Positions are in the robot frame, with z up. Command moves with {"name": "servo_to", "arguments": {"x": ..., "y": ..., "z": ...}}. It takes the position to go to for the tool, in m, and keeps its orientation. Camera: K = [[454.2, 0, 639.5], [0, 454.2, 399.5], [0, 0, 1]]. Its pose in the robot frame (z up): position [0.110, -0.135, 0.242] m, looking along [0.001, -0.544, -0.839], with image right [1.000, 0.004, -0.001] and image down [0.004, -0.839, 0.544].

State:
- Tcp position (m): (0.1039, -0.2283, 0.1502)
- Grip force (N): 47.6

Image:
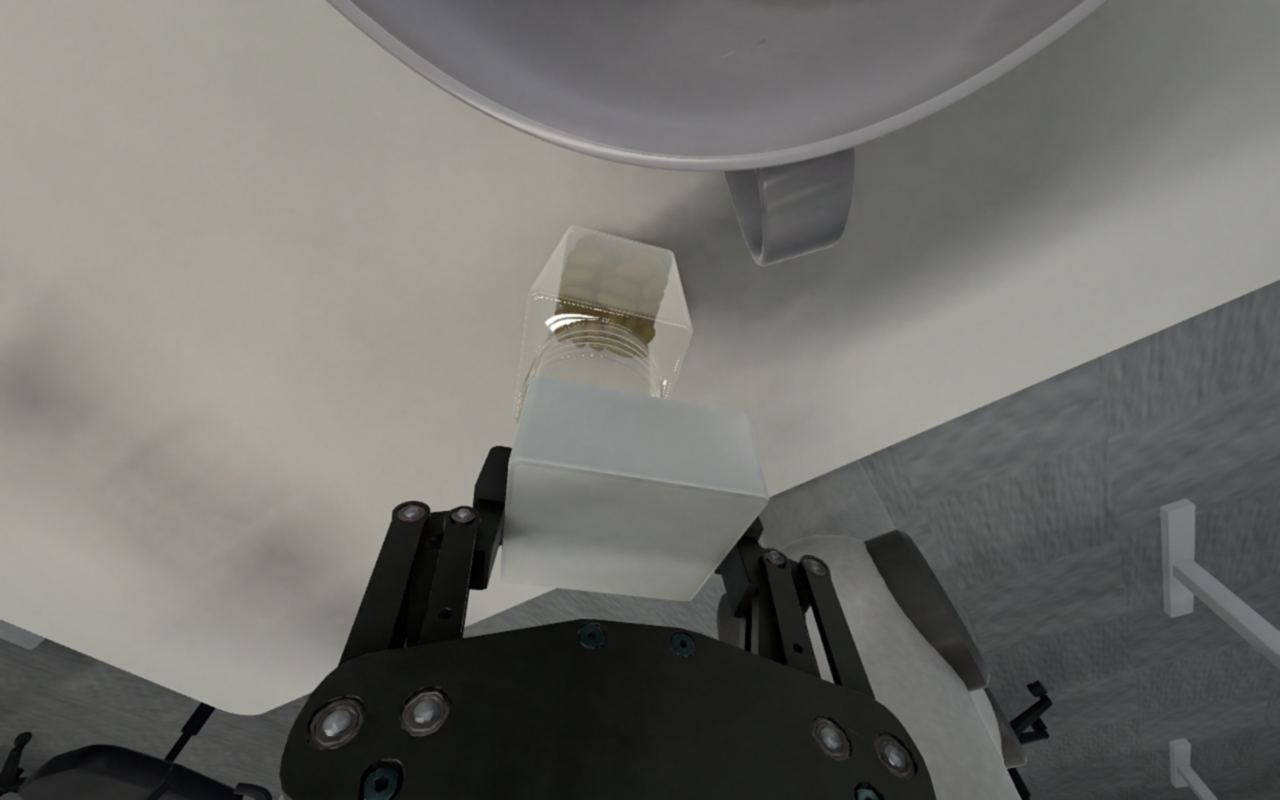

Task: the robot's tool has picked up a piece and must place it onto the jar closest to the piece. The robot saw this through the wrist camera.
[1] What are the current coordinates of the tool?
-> (0.1039, -0.2283, 0.1502)

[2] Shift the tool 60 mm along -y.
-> {"name": "servo_to", "arguments": {"x": 0.1039, "y": -0.2883, "z": 0.1502}}

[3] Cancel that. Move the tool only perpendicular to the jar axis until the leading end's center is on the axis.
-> {"name": "servo_to", "arguments": {"x": 0.0935, "y": -0.2246, "z": 0.1502}}
